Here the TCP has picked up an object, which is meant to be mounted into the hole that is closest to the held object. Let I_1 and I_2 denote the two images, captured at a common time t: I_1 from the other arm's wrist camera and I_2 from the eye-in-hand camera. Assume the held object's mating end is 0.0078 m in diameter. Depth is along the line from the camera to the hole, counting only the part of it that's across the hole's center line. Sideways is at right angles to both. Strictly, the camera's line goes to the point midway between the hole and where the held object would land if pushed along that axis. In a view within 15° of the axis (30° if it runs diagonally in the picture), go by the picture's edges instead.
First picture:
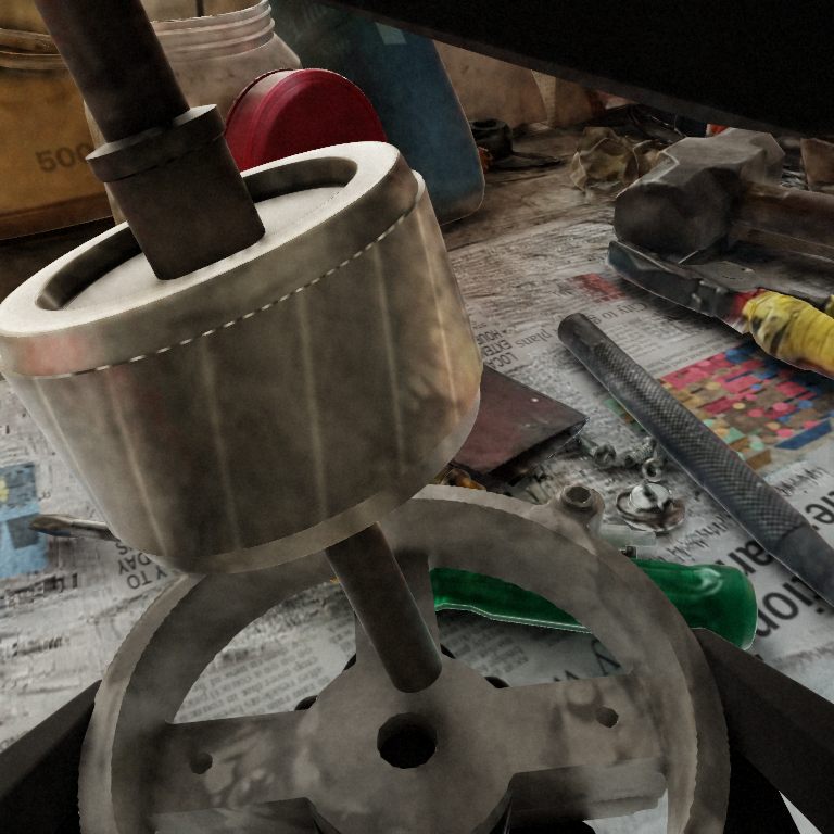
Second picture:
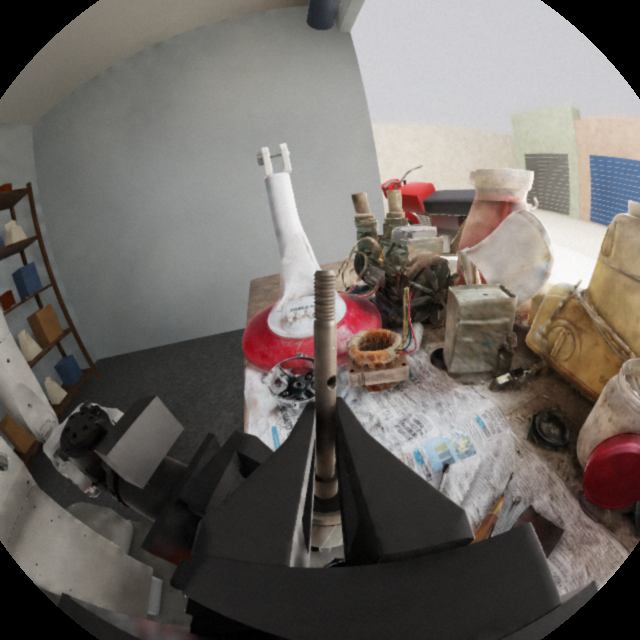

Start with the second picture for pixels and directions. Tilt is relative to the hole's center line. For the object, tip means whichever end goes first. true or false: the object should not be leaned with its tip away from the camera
false
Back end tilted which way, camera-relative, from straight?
Away from the camera.
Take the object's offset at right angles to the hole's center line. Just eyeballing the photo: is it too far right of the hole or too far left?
It's too far right.
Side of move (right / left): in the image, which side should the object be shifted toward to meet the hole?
Left
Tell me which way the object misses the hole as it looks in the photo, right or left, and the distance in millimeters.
Right, 4.1 millimeters
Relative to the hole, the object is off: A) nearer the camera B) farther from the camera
A
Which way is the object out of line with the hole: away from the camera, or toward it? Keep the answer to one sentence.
It is out of line toward the camera.
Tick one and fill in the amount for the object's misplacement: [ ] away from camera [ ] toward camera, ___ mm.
Toward camera, 7.0 mm
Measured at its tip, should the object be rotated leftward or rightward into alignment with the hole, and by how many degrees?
Rightward, 15°
